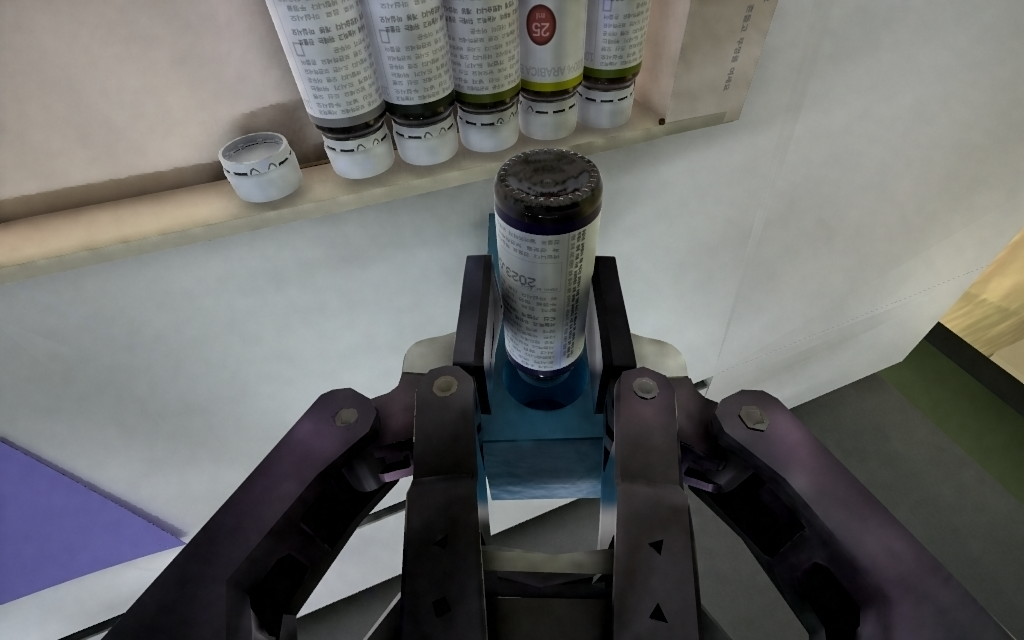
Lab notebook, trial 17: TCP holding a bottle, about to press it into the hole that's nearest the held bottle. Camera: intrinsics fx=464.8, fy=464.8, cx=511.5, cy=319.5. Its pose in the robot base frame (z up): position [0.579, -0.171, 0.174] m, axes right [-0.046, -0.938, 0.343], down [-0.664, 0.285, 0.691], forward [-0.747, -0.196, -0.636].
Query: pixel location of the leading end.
(543, 363)
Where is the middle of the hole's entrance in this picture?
(545, 373)
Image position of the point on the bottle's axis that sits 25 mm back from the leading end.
(545, 312)
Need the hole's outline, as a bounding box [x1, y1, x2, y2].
[502, 340, 588, 410]
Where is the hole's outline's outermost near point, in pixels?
(544, 410)
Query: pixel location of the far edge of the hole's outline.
(545, 340)
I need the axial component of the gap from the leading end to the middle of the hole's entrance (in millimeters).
3.0
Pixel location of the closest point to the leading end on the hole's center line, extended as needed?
(545, 368)
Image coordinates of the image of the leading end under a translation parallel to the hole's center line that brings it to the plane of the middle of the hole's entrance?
(543, 368)
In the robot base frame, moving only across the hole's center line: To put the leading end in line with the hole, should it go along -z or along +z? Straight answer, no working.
+z
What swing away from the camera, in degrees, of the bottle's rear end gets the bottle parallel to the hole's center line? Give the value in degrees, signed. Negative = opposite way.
1
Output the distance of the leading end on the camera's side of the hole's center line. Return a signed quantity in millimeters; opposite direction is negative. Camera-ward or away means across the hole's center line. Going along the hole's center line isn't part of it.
-1.9
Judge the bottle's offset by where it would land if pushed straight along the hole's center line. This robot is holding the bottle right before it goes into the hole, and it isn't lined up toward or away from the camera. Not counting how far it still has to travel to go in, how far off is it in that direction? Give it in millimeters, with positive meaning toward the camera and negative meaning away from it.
-1.9 mm
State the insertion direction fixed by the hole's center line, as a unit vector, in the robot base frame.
[-1.00, 0.00, 0.00]
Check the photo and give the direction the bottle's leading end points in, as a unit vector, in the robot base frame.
[-1.00, 0.00, -0.02]
